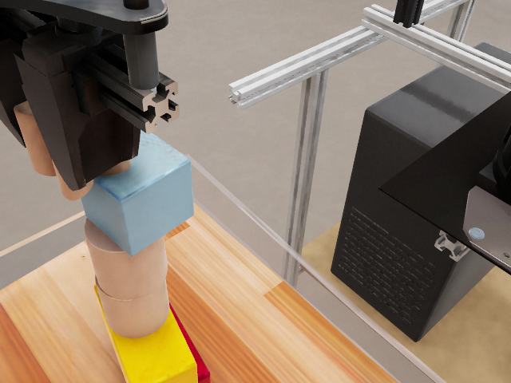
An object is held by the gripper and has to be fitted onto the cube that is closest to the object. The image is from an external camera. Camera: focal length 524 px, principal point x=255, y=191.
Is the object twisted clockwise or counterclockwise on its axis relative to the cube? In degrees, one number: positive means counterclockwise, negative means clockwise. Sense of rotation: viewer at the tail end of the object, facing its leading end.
2
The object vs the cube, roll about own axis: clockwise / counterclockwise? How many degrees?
counterclockwise, 2°
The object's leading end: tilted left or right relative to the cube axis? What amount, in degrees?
left, 1°
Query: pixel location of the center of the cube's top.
x=130, y=159
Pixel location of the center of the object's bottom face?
x=82, y=165
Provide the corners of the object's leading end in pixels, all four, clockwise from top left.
x=27, y=166, x=91, y=132, x=136, y=164, x=72, y=203
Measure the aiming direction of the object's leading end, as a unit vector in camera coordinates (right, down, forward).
[-0.05, 0.71, 0.70]
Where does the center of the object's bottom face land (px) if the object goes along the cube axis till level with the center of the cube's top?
x=82, y=166
